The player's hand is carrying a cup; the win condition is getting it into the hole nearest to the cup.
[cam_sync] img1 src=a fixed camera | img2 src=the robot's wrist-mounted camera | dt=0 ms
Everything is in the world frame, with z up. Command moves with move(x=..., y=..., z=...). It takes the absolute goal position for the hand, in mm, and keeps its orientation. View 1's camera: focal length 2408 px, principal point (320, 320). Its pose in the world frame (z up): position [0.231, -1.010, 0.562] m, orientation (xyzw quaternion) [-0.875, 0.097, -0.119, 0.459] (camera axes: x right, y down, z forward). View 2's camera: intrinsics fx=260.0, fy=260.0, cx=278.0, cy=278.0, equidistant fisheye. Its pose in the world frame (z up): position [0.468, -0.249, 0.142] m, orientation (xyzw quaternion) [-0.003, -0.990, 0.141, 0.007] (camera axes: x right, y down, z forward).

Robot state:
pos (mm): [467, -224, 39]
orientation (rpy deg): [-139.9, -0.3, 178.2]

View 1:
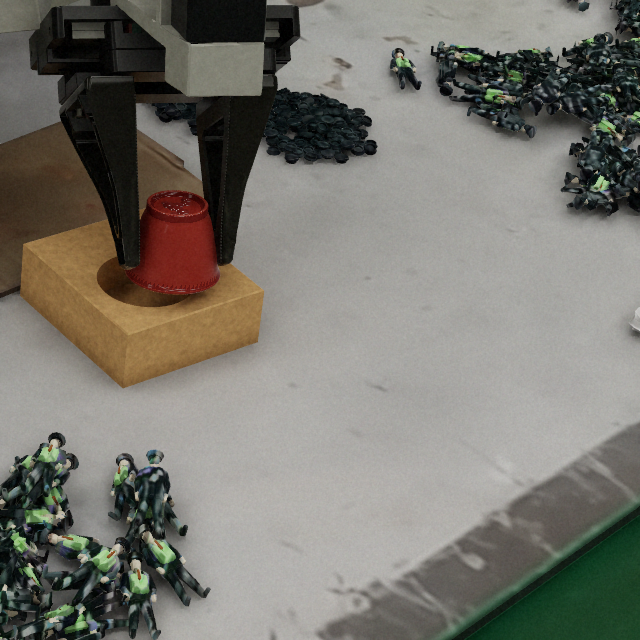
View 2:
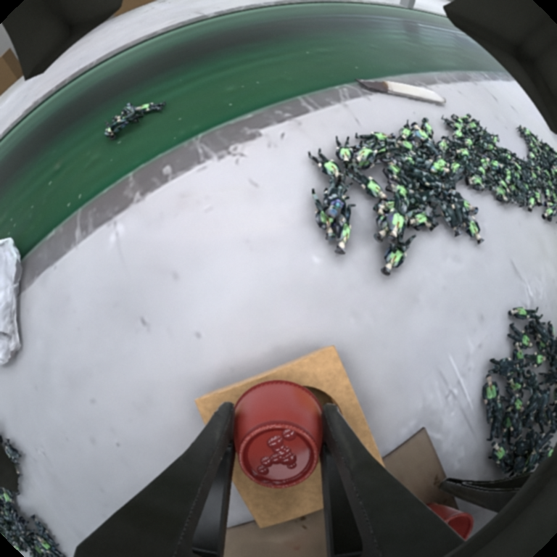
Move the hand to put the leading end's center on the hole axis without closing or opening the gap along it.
move(x=457, y=-219, z=39)
